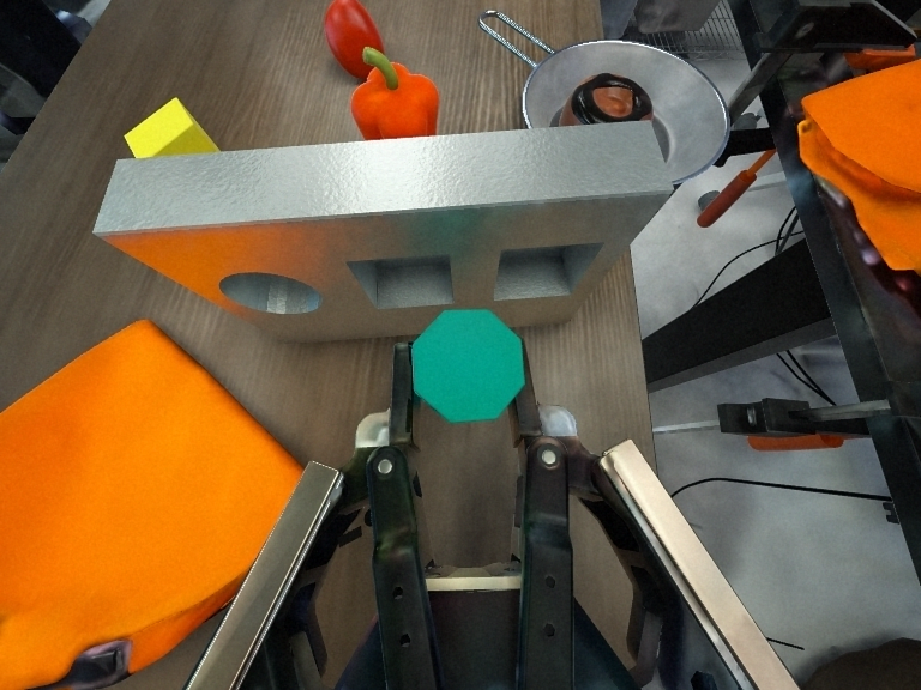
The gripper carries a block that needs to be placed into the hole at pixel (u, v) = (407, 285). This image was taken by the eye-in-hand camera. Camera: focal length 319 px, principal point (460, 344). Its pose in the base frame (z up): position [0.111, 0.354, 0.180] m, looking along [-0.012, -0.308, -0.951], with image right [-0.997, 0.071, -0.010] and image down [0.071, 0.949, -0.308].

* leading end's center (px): (457, 321)
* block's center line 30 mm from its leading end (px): (461, 398)
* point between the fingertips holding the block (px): (460, 348)
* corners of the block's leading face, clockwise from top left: (439, 309), (493, 308), (469, 330), (429, 331)
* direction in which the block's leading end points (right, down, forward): [-0.06, -0.99, 0.12]
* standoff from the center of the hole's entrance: 18.7 mm
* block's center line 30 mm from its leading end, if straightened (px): (462, 397)
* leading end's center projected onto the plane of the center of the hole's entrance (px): (453, 279)
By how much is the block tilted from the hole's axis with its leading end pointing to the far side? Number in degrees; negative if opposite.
-11
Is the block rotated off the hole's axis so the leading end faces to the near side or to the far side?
near side
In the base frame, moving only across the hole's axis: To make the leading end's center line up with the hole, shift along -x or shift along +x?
+x
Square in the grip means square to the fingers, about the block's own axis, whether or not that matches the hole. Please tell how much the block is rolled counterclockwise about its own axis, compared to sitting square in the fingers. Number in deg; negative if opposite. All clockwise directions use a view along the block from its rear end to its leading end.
-11
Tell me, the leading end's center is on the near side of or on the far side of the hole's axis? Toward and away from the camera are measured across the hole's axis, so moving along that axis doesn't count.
near side
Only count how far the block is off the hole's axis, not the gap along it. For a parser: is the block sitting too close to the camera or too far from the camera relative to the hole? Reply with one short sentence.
It is too close to the camera.
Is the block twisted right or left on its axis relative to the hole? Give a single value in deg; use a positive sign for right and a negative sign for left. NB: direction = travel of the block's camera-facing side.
11
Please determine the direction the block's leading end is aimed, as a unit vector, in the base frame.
[-0.01, -0.98, 0.19]
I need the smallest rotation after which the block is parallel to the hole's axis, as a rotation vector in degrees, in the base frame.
[11, 0, 1]
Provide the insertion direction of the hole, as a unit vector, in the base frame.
[0.00, -1.00, 0.00]
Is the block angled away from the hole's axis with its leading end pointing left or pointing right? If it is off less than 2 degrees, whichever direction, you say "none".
none
